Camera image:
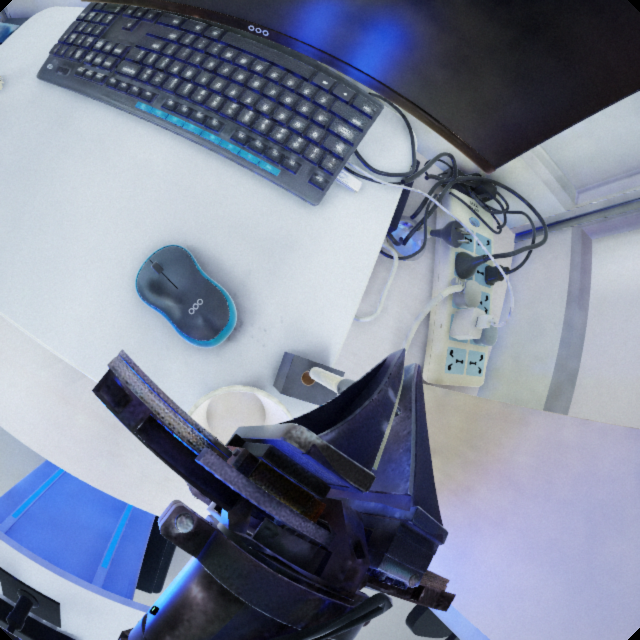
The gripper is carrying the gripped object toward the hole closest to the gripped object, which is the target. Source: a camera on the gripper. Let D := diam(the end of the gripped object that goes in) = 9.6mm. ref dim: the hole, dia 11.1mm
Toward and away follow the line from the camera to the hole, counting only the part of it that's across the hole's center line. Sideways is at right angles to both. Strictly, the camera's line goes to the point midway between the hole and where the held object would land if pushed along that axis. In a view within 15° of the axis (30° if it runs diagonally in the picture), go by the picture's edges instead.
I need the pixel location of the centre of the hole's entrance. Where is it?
(308, 378)
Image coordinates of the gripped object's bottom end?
(312, 371)
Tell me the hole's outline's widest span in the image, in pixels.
14 px
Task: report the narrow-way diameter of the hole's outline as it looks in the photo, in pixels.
13 px
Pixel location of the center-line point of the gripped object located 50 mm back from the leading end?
(330, 380)
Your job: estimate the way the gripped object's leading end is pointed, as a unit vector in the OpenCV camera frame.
[-0.26, 0.04, 0.96]
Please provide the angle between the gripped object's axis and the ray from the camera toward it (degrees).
15°
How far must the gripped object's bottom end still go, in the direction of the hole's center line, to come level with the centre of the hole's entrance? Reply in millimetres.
Can't tell exactly at this size: about 0 to 9 mm. A closer look would help.
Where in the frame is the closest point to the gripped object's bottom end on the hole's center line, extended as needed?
(309, 378)
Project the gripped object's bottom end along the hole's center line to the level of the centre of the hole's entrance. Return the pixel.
(311, 371)
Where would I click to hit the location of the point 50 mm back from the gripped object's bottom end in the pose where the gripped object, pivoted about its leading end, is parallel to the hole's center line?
(334, 381)
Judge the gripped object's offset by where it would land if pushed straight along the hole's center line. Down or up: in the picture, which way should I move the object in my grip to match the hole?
down
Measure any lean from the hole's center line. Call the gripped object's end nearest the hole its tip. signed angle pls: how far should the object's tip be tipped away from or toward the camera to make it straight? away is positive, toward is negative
-3°
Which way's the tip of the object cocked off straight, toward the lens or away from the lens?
Away
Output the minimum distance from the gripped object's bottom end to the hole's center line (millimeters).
6 mm
